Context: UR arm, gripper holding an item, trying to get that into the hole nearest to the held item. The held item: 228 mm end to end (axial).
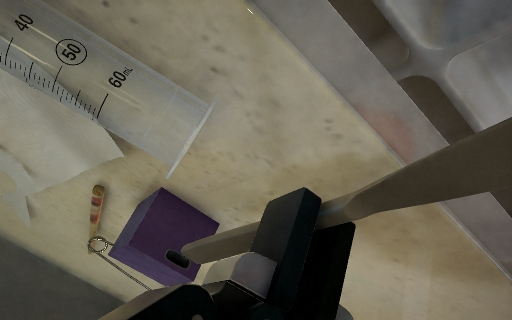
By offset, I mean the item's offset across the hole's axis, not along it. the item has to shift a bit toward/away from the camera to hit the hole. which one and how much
away, 6 mm
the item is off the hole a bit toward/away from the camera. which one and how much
toward, 6 mm
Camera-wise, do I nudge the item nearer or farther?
farther
